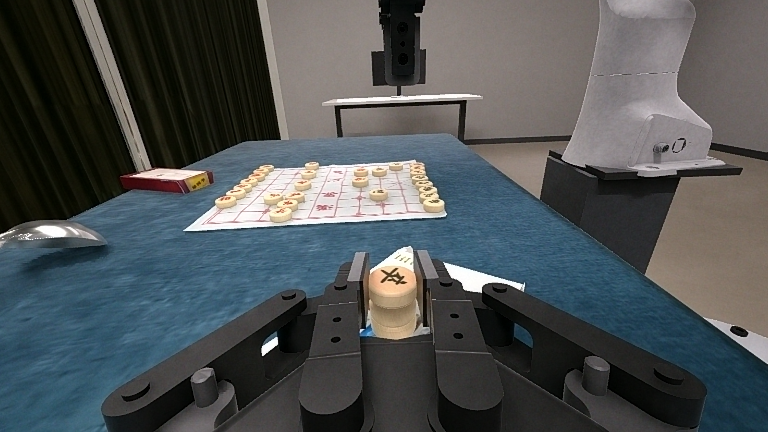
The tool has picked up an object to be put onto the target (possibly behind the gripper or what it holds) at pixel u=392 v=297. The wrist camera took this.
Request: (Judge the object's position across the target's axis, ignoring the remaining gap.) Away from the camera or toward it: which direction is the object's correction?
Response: Away from the camera.
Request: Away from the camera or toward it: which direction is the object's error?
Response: Toward the camera.
